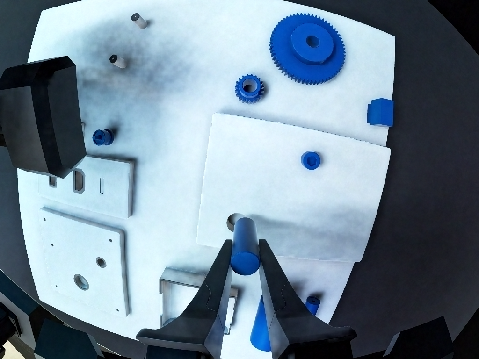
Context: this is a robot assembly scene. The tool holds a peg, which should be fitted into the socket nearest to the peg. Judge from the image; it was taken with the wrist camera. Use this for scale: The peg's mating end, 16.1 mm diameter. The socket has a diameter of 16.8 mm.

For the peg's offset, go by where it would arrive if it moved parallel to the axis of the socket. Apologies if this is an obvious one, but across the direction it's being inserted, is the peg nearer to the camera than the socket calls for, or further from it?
nearer
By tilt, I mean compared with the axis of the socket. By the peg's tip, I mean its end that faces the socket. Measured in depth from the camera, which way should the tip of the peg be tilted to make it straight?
Away from the camera
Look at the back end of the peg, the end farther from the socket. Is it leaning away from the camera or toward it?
Away
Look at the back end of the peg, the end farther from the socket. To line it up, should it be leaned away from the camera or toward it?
Toward it
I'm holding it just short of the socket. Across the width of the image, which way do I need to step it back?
To the left.
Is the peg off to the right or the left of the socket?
It's off to the right.
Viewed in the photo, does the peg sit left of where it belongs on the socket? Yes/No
No
